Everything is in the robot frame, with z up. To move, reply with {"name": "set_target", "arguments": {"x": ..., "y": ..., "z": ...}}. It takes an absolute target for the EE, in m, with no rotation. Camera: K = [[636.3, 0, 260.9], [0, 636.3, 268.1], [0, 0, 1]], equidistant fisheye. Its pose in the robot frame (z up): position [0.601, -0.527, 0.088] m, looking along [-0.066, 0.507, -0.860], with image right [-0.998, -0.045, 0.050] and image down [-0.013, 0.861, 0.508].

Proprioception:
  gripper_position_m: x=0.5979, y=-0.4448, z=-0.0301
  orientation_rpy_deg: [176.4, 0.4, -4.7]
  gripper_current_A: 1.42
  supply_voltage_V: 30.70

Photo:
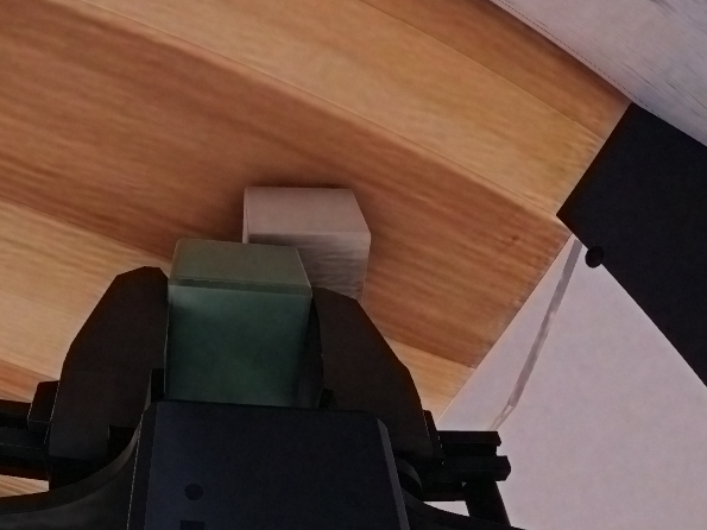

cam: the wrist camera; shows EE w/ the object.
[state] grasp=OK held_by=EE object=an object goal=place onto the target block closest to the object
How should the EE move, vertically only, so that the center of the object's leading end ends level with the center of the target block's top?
{"name": "set_target", "arguments": {"x": 0.5979, "y": -0.4448, "z": -0.0332}}
